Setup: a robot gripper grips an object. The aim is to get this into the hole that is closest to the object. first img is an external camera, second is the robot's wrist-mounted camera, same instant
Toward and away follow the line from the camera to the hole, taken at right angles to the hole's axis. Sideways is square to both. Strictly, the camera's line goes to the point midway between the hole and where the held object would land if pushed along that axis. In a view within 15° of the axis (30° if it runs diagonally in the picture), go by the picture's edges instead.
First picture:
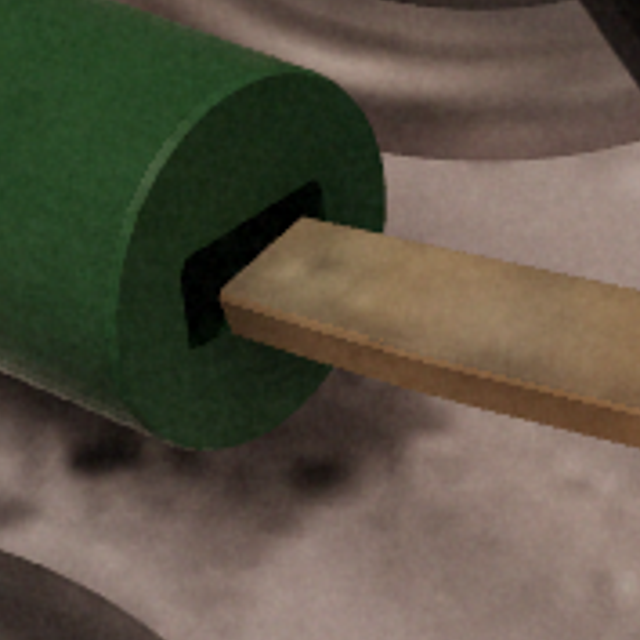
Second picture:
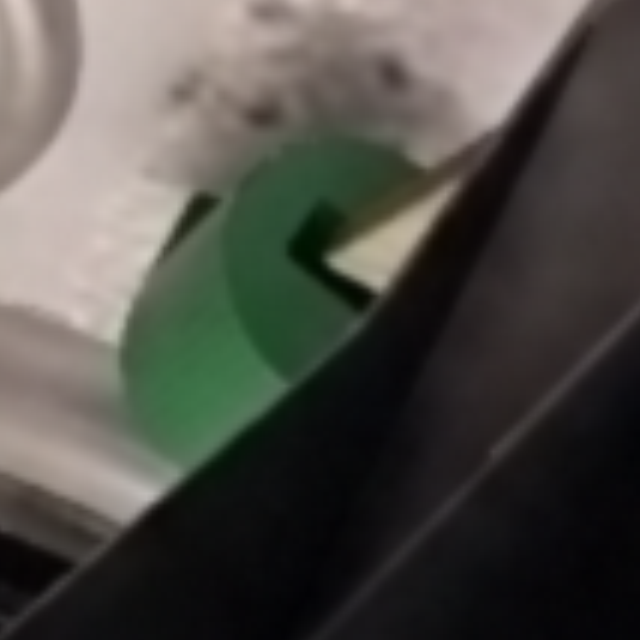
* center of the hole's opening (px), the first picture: (256, 263)
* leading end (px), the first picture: (269, 273)
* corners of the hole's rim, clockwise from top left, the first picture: (178, 262), (320, 174), (330, 264), (190, 354)
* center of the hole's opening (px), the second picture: (362, 272)
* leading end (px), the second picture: (374, 269)
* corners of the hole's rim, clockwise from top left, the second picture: (321, 196), (438, 290), (404, 349), (282, 252)
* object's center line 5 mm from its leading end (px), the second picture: (400, 255)
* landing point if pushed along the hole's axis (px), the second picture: (366, 275)
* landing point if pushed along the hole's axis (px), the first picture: (251, 266)

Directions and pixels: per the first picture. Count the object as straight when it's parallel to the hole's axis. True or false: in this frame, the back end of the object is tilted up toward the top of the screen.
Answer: True

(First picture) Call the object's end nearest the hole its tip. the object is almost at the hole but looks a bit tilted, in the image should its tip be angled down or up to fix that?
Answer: its tip should be angled up.

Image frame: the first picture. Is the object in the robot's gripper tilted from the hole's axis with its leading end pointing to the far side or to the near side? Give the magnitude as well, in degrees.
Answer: far side, 6 deg

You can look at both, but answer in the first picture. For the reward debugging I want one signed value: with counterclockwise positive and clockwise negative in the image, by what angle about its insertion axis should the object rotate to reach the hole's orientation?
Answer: -10°

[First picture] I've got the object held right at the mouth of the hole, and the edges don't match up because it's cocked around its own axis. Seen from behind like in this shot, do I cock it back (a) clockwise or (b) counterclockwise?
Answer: a

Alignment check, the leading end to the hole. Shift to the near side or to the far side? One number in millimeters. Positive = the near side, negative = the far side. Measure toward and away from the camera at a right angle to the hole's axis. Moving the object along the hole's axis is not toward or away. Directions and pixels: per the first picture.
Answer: -0.3
